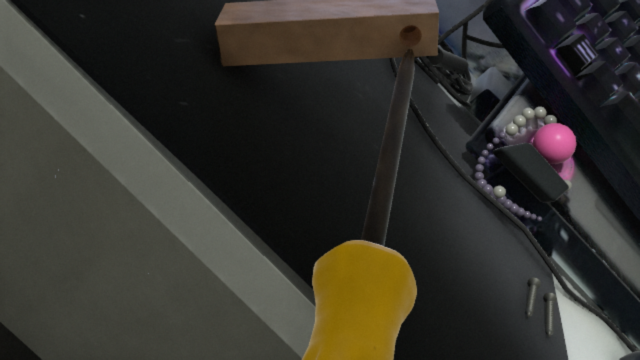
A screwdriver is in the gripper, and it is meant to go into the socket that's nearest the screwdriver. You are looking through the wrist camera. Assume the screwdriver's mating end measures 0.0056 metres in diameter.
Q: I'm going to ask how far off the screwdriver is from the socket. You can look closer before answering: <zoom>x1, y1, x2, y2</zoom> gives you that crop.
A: <zoom>360, 0, 460, 100</zoom>
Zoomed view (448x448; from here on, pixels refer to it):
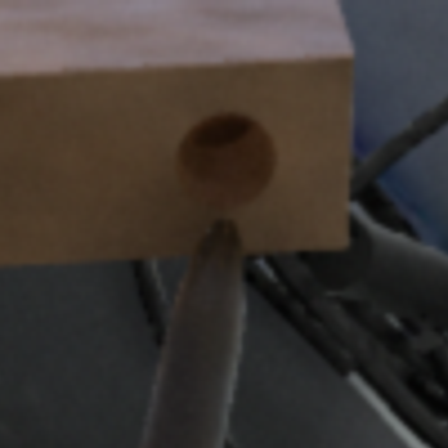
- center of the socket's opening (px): (225, 161)
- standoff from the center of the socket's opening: 0.6 mm
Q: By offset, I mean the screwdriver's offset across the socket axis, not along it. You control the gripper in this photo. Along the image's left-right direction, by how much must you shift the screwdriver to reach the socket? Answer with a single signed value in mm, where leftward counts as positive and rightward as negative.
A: -0.9 mm
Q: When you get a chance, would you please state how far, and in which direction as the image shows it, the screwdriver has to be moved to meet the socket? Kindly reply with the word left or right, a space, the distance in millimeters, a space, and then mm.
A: right 0.9 mm
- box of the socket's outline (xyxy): [175, 113, 276, 209]
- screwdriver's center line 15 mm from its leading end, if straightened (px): (239, 300)
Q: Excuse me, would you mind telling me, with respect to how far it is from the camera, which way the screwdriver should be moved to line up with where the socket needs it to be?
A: Nearer the camera
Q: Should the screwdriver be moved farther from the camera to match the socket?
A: No
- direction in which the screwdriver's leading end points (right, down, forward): [0.20, -0.64, 0.74]
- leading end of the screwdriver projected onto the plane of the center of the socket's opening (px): (225, 222)
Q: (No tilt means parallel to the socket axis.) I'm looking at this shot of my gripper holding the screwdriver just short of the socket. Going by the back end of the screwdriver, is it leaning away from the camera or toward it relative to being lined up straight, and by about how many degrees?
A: Away from the camera, 4°
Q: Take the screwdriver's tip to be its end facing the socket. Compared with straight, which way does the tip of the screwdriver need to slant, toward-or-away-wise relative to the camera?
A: Away from the camera
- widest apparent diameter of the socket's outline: 102 px
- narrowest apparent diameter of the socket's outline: 93 px
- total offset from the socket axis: 5.4 mm
